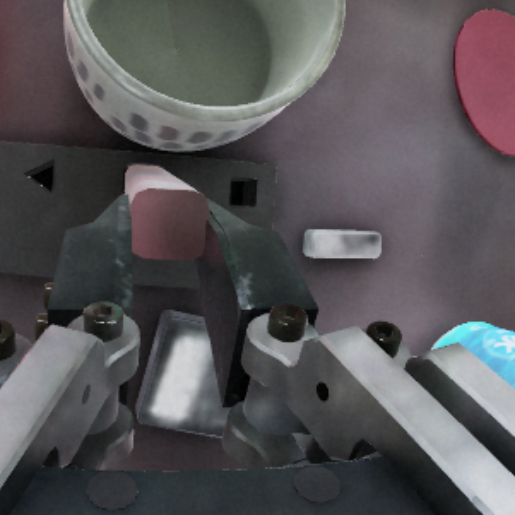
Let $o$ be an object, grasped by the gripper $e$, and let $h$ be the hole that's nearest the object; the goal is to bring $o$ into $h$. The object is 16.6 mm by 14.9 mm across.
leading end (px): [144, 183]
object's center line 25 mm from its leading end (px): [147, 188]

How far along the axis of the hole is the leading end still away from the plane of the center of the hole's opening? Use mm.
Hard to tell from nearly end-on: probably 0 to 21 mm. A look from the side would settle it.
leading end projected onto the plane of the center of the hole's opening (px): [144, 183]

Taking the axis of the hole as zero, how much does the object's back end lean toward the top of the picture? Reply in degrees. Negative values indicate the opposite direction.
-7.1

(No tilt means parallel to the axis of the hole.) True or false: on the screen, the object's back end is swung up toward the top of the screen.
False

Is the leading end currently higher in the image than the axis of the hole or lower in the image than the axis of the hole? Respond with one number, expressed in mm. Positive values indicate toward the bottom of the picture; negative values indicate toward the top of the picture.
0

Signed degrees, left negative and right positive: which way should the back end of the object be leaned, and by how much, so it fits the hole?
+2.3°
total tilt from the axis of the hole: 7.4 degrees
